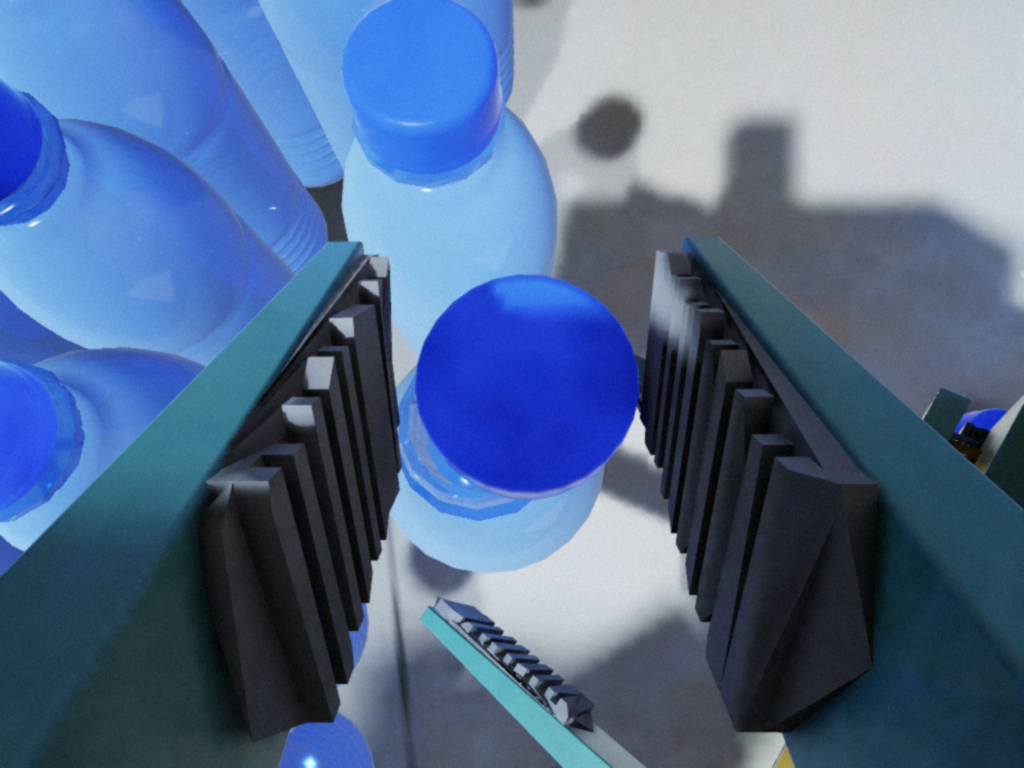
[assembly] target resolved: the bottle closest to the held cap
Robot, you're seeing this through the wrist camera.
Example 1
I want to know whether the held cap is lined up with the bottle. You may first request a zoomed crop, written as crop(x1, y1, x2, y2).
crop(250, 140, 750, 640)
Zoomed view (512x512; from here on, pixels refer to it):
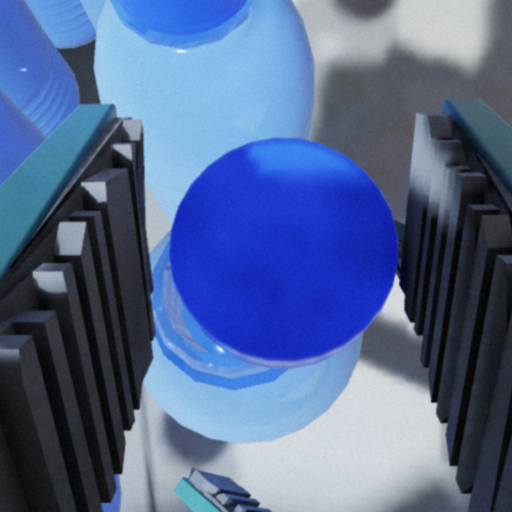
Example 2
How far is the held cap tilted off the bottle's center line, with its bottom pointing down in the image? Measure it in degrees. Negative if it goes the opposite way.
1
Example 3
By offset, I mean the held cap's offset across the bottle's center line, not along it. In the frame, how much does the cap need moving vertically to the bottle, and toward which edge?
2.0 mm, toward the bottom edge
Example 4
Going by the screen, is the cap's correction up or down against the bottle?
The correction is down on the screen.
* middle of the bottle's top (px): (229, 287)
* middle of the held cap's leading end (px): (282, 263)
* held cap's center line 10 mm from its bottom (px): (283, 248)
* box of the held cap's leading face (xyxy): [179, 165, 386, 368]
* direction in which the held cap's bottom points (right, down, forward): [0.01, 0.21, 0.98]
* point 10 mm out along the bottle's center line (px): (224, 277)
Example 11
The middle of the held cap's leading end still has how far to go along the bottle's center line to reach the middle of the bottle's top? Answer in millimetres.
Hard to tell from nearly end-on: about 6 to 17 mm. A side view would help.
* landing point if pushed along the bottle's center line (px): (282, 274)
